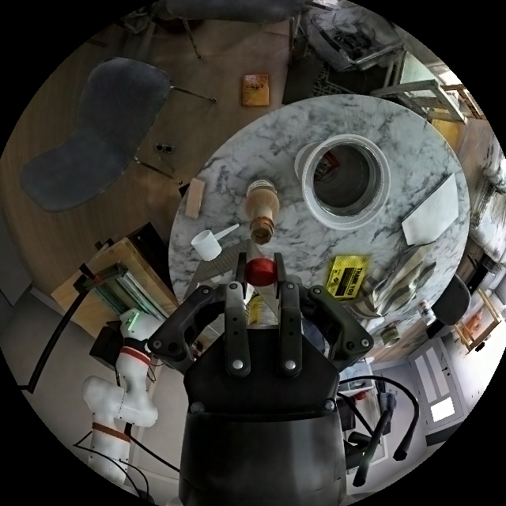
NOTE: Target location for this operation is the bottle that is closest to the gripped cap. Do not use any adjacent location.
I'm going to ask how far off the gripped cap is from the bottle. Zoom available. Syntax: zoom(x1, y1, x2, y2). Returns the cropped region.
zoom(220, 200, 320, 300)
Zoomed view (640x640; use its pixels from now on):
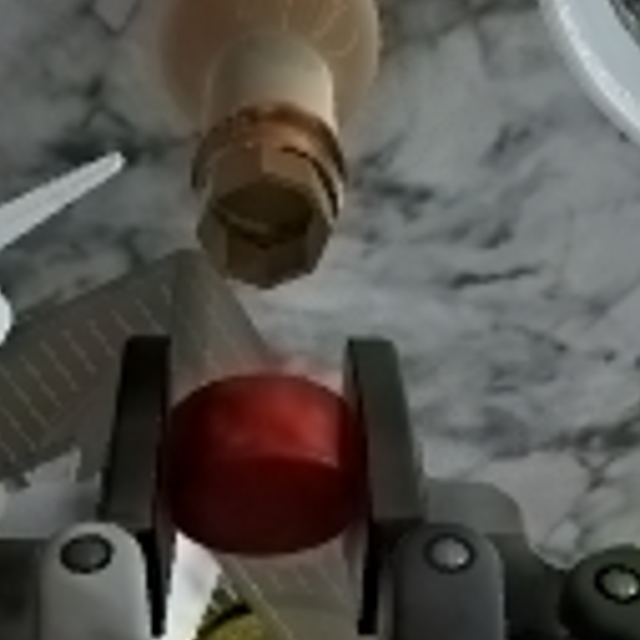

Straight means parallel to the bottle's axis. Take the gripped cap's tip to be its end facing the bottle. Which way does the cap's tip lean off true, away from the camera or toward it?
Toward

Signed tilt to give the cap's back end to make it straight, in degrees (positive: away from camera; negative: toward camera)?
-13.2°

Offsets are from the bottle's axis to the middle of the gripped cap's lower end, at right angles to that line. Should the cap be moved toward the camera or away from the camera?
toward the camera

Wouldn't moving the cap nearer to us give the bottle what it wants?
Yes

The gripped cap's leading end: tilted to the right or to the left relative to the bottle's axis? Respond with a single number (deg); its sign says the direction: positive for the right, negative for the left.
0.2
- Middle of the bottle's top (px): (263, 231)
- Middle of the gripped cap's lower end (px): (259, 430)
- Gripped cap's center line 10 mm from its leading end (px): (258, 492)
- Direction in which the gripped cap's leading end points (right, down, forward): [0.04, -0.75, 0.66]
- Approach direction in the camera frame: [0.04, -0.58, 0.82]
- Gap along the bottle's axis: 36.4 mm
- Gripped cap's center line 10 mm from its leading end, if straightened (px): (258, 480)
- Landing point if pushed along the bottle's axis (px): (261, 283)
